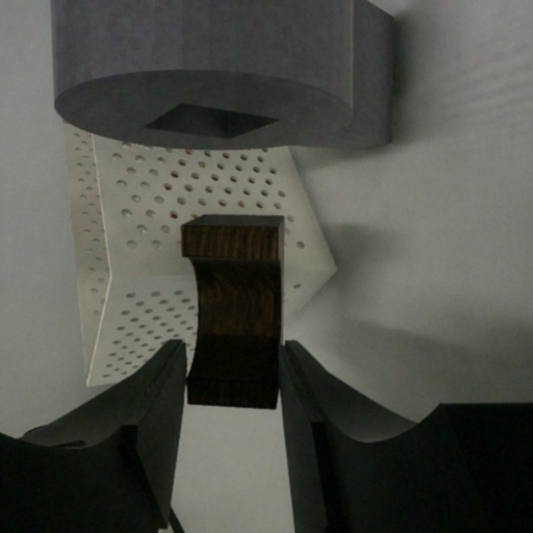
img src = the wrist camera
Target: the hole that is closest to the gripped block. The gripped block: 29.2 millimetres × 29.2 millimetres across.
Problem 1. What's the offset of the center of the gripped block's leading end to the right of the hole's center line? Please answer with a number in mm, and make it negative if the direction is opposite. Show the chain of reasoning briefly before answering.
Leading end at (237, 219), hole at (209, 123)
Gap along the axis ≈ 29.3 mm
Pushed straight in, it lands at (236, 127)
Its miss has a component of 26.5 px to the right
Scale that way ≈ 3.2 px/mm
Offset = 26.5 / 3.2 = 8.3 mm
So: 8.3
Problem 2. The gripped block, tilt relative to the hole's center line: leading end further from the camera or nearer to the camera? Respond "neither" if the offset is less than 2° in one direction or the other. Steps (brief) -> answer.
If it were straight, the gripped block would be seen about 88° from end-on
It's seen about 97° from end-on
Its tail end leans 97 - 88 = 9° further from the camera, so its leading end points nearer to the camera
So: nearer
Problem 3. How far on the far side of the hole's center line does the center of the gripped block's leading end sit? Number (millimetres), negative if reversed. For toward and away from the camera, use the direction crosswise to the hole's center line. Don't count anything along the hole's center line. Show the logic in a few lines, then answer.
Leading end at (237, 219), hole at (209, 123)
Gap along the axis ≈ 29.3 mm
Pushed straight in, it lands at (236, 127)
Its miss has a component of 2.8 px further from the camera
Scale that way ≈ 0.79 px/mm
Offset = 2.8 / 0.79 = 3.5 mm
So: 3.5
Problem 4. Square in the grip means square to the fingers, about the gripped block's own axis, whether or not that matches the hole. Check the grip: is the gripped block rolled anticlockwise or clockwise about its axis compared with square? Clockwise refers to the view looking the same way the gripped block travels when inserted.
anticlockwise
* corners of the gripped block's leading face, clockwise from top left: (179, 224), (203, 213), (285, 215), (278, 226)
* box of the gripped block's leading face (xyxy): [179, 213, 285, 226]
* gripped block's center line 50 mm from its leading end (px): (238, 362)
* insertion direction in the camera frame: [-0.01, -1.00, -0.07]
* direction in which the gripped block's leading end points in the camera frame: [0.01, -0.97, -0.23]
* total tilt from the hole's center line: 9°
